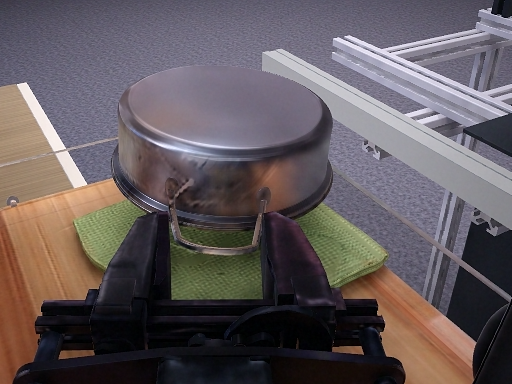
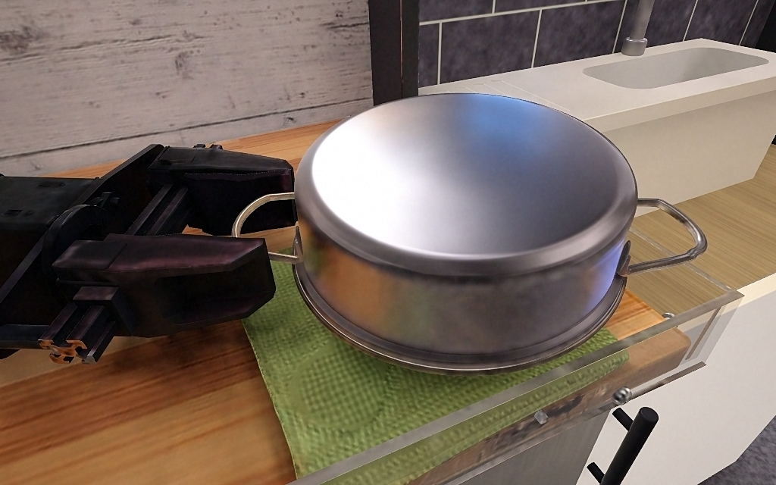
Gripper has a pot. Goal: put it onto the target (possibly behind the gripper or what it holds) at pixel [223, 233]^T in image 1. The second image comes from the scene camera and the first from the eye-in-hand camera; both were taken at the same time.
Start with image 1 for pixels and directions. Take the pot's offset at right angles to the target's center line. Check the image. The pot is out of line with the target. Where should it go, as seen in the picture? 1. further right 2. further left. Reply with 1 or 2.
2
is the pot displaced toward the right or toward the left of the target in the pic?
toward the right
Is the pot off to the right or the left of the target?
It's off to the right.
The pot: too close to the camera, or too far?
Too far
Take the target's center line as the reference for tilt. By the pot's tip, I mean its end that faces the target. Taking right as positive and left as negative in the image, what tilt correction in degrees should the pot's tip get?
5°
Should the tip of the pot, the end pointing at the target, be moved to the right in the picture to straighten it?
Yes
